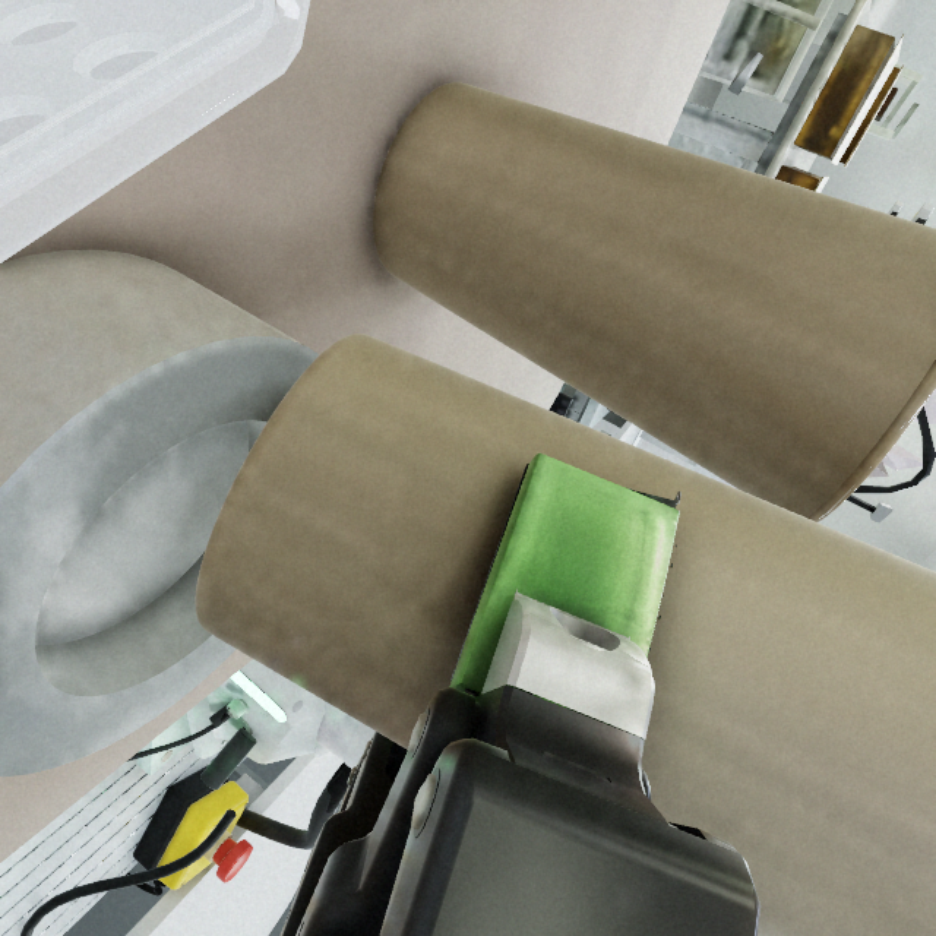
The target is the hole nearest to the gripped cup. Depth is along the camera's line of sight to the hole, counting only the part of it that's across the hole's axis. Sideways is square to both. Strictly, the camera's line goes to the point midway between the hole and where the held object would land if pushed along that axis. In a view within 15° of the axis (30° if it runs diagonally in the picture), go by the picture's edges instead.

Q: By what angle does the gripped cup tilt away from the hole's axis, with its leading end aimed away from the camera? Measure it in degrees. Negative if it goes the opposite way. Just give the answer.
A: -15

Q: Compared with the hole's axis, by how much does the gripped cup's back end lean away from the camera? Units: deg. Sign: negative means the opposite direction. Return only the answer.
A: 15

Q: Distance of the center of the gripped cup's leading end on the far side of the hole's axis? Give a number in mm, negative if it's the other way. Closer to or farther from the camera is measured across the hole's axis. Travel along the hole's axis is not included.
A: -16.1

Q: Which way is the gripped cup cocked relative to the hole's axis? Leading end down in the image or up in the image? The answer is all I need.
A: Down

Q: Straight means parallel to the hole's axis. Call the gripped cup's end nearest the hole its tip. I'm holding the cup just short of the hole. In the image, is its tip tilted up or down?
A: Down
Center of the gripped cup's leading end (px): [286, 476]
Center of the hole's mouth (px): [193, 558]
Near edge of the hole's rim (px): [97, 510]
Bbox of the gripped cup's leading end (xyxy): [189, 330, 361, 625]
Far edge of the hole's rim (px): [254, 588]
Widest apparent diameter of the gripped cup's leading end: 331 px
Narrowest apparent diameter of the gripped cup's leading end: 79 px
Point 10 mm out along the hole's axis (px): [226, 582]
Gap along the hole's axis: 14.3 mm
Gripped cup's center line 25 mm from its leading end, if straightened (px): [383, 540]
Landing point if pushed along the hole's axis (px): [235, 443]
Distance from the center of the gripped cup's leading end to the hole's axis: 29.6 mm
